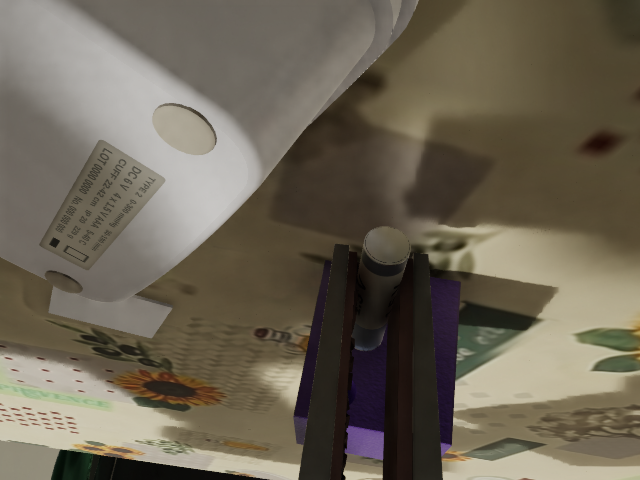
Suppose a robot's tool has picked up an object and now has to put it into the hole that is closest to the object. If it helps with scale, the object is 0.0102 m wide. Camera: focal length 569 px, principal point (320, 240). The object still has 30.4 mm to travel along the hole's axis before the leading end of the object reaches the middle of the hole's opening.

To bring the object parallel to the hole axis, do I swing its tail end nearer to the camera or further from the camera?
Nearer
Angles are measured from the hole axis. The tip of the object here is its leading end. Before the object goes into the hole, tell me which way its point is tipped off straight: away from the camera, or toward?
Toward
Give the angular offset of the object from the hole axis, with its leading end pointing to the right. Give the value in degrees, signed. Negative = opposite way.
-2
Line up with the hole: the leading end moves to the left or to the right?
Left
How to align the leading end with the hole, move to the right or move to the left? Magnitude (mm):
4.6 mm left
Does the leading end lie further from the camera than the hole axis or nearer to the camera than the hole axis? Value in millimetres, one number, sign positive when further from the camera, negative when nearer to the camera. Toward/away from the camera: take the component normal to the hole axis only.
6.9
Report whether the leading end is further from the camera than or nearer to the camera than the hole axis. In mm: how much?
6.9 mm further
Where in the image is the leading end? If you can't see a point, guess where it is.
(363, 336)
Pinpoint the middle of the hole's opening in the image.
(339, 390)
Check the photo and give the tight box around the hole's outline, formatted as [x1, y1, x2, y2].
[322, 374, 356, 408]
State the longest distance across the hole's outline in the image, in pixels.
35
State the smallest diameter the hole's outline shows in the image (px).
34
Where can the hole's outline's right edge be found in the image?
(356, 393)
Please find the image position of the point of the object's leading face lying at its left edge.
(345, 333)
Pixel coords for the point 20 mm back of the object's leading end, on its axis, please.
(373, 300)
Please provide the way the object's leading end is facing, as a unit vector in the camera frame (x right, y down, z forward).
[-0.05, 0.59, 0.81]
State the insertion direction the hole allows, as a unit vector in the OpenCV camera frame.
[-0.01, 0.53, 0.85]
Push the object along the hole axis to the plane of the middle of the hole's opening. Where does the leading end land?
(356, 372)
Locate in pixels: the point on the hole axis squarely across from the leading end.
(343, 357)
